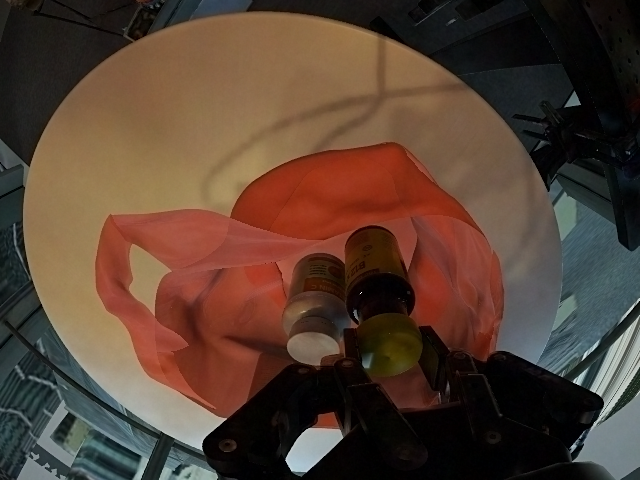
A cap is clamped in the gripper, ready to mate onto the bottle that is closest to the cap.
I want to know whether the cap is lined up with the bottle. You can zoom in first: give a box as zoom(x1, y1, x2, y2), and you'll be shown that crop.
zoom(330, 260, 430, 360)
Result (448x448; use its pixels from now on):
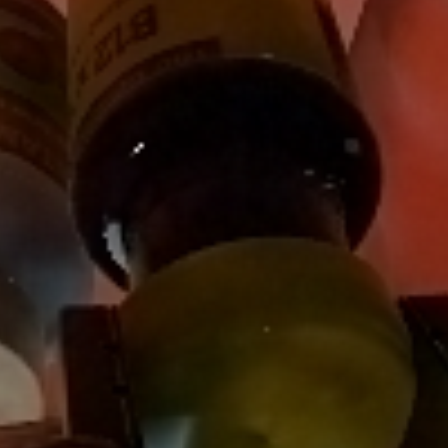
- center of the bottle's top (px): (246, 317)
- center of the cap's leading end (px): (249, 351)
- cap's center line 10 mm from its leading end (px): (261, 407)
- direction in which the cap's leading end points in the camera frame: [0.01, -0.45, 0.89]
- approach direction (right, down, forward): [0.06, -0.47, 0.88]
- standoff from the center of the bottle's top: 13 mm
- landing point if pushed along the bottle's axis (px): (239, 282)
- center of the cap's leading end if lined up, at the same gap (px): (256, 385)
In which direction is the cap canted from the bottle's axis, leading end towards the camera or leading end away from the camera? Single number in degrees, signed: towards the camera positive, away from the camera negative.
-1
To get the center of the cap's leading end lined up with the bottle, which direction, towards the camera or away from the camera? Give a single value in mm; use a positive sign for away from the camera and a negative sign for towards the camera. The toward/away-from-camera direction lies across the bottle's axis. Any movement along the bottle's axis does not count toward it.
7
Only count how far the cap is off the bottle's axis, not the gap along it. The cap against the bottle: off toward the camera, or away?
toward the camera
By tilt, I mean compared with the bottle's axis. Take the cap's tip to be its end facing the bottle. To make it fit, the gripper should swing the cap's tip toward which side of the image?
Right
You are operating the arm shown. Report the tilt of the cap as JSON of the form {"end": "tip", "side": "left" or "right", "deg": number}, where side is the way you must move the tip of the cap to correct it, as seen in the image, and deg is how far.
{"end": "tip", "side": "right", "deg": 3}
